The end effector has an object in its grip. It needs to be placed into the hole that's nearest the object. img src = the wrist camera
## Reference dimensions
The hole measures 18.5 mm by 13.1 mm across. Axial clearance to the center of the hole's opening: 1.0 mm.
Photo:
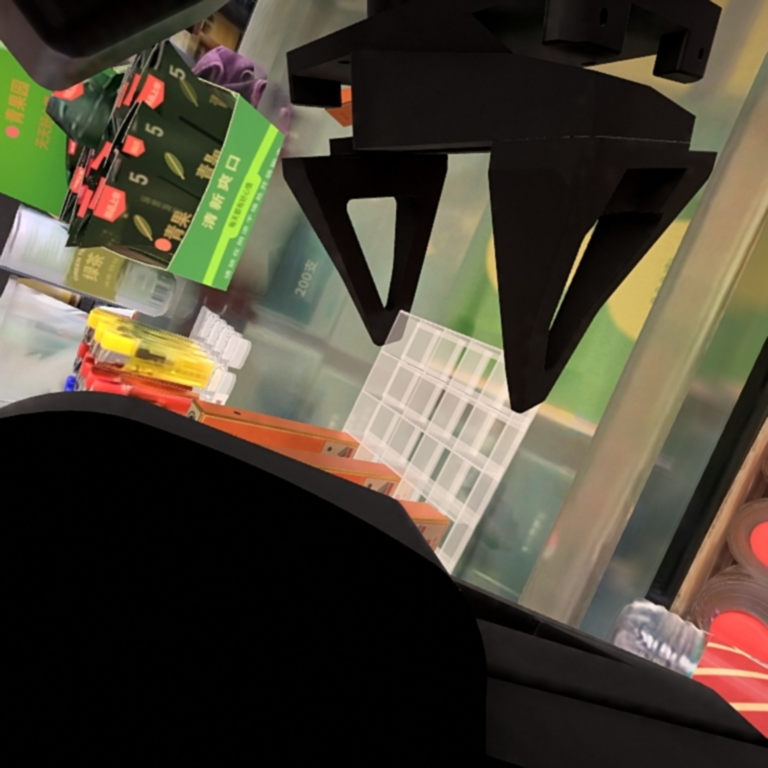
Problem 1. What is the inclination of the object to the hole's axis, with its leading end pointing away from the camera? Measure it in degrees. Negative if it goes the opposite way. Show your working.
If it were straight, the object would be seen about 36° from end-on
It's seen about 32° from end-on
Its back end leans 36 - 32 = 4° closer to the camera, so its leading end points farther from the camera
So: 4
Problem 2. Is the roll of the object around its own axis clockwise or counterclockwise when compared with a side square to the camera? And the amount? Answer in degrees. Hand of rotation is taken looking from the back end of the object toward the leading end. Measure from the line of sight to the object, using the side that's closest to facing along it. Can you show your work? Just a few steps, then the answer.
Across its leading end, its midline runs from (416, 555) to (439, 511)
Square to the camera, that would run from (428, 560) to (427, 507)
So it's rolled about 33° clockwise
So: 33° clockwise
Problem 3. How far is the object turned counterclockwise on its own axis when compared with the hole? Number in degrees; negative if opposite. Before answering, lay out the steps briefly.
Across its leading end, its midline runs from (416, 555) to (439, 511)
Matched to the hole, that would run from (415, 555) to (439, 511)
So it's rolled about 2° counterclockwise
So: 2
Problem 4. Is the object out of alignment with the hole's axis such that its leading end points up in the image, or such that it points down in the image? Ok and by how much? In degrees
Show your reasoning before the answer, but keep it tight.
Leading end at (427, 533)
10 mm back along its center line: (411, 533)
If it were straight, that would be at (409, 533)
The difference has a component of 0.3 px up in the image
At about 3.24 px/mm, that's 0.3 / 3.24 = 0.1 mm
Its back end leans asin(0.1 / 10) = 1° that way, so its leading end points down in the image
So: 1° down
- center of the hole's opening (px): (428, 534)
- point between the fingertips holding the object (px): (277, 526)
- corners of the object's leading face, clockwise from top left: (427, 502), (451, 520), (428, 566), (405, 545)
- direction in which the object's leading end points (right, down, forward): [0.61, 0.27, 0.74]
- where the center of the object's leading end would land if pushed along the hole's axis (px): (429, 533)
